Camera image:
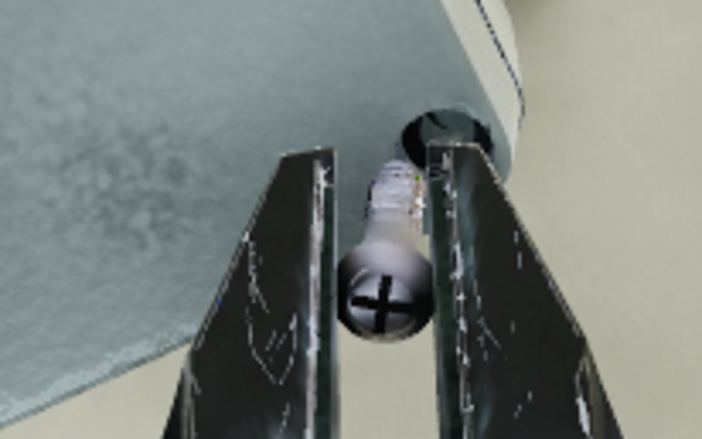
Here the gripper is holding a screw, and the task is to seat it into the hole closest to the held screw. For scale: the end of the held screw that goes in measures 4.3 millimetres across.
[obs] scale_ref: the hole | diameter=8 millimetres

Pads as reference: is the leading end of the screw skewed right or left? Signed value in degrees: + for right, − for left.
+4
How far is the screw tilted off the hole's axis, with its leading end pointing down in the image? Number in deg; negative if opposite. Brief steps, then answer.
Leading end at (397, 182)
20 mm back along its center line: (385, 281)
If it were straight, that would be at (383, 259)
The difference has a component of 22.8 px down in the image
At about 14.0 px/mm, that's 22.8 / 14.0 = 1.6 mm
Its back end leans asin(1.6 / 20) = 5° that way, so its leading end points up in the image
So: -5
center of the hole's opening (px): (444, 159)
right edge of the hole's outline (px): (495, 160)
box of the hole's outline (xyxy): [394, 110, 495, 208]
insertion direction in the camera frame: [0.04, -0.26, 0.96]
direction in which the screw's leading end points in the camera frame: [0.04, -0.34, 0.94]
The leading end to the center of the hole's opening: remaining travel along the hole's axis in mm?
Unclear when looking along the axis: about 0 to 12 mm. A side view would settle it.
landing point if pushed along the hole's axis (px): (402, 159)
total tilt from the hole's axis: 5°
